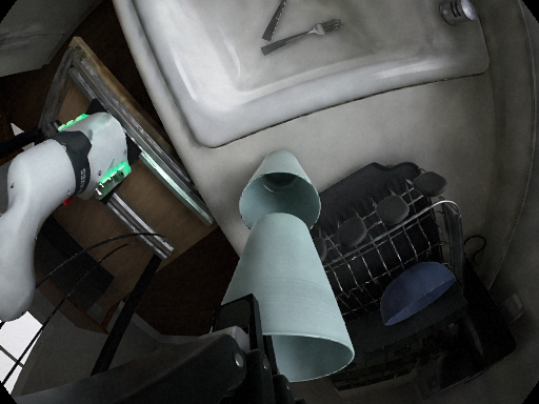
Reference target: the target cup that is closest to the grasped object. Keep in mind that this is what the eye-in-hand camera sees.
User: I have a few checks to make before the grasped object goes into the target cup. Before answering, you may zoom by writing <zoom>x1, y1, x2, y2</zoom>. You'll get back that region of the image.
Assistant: <zoom>160, 84, 480, 404</zoom>
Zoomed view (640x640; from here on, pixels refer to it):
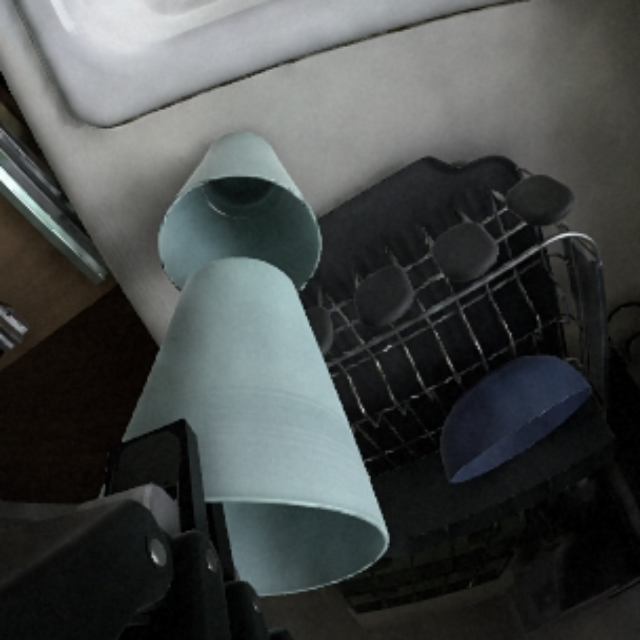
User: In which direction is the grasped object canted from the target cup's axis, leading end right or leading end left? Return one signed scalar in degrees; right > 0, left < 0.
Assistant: -0.8
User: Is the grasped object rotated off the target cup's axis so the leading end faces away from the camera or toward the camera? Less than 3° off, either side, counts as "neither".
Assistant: neither
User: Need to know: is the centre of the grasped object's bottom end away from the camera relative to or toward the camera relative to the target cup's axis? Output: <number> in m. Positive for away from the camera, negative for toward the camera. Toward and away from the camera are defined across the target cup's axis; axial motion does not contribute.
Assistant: 0.011
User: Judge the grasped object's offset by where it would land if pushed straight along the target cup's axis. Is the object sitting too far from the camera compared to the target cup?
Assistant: Yes
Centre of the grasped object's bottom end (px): (239, 302)
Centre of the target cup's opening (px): (239, 250)
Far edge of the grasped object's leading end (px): (237, 344)
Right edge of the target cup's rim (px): (319, 252)
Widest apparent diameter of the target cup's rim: 158 px
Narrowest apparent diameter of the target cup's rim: 134 px
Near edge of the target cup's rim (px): (241, 175)
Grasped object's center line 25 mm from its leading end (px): (238, 337)
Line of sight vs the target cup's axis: 32.1°
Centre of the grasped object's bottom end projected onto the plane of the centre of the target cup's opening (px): (240, 266)
